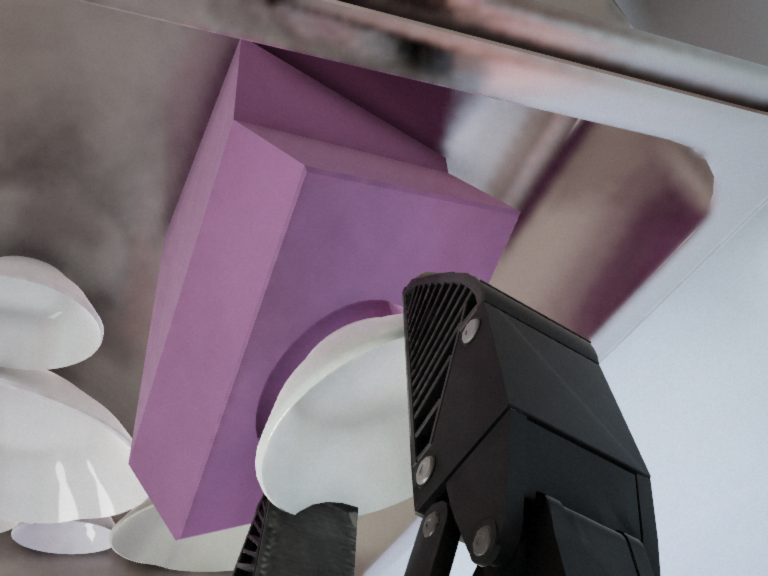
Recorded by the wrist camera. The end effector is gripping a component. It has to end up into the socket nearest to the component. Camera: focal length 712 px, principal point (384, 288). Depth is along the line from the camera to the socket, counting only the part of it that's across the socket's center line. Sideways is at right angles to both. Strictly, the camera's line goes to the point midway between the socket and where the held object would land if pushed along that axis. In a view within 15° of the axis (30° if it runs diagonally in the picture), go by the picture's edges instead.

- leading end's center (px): (359, 366)
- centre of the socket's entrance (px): (343, 387)
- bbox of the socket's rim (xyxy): [255, 299, 419, 468]
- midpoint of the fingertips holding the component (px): (379, 392)
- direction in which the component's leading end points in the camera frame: [-0.40, -0.62, 0.67]
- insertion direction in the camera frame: [-0.61, -0.46, 0.64]
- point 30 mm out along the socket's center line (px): (403, 444)
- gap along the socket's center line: 1.89 cm
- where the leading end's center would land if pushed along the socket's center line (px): (320, 331)
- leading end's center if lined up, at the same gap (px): (379, 421)
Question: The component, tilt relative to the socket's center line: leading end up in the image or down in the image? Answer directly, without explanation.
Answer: up
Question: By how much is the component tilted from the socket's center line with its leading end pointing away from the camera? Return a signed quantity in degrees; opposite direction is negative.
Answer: +1
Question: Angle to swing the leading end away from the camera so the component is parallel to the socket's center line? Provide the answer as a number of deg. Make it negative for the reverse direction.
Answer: -1
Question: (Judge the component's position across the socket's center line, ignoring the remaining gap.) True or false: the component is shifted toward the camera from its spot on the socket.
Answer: True
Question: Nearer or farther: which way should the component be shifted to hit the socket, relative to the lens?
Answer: Farther
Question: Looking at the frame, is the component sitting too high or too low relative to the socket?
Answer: Too high
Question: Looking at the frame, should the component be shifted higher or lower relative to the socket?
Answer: Lower
